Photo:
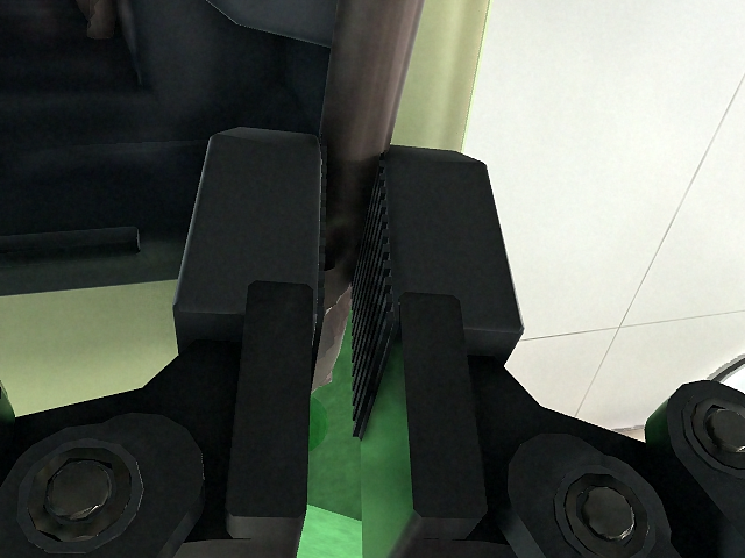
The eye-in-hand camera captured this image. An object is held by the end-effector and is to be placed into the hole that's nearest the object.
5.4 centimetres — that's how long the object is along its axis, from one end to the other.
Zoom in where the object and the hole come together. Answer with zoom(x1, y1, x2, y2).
zoom(170, 128, 600, 558)
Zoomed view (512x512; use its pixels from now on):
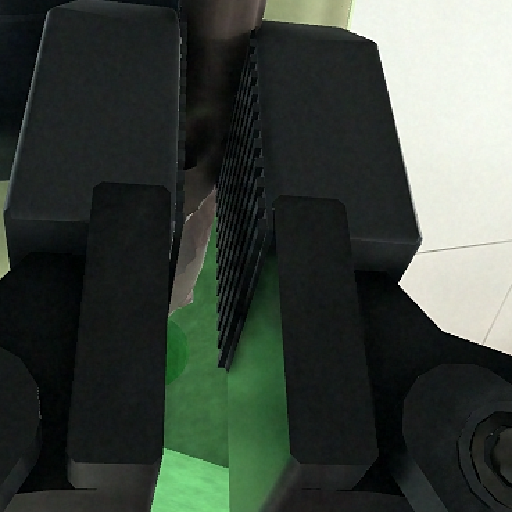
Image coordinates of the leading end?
(163, 307)
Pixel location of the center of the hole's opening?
(142, 350)
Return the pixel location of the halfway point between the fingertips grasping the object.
(203, 34)
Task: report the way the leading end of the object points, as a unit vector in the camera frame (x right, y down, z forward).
[-0.17, 0.63, 0.76]
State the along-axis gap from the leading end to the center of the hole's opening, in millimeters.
11.5
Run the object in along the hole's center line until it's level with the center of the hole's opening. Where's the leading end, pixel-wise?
(160, 368)
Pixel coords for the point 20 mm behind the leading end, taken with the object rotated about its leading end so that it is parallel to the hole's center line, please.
(172, 167)
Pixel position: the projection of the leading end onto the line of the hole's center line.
(143, 289)
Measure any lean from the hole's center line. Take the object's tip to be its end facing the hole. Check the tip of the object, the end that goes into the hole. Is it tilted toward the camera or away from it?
Away from it
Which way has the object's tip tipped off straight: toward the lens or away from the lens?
Away from the lens, by 5°.
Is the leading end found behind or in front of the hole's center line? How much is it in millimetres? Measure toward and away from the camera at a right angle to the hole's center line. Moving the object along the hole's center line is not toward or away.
2.3 mm in front
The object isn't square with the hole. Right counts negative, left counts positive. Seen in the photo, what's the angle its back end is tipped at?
-4°
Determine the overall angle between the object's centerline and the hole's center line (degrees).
6
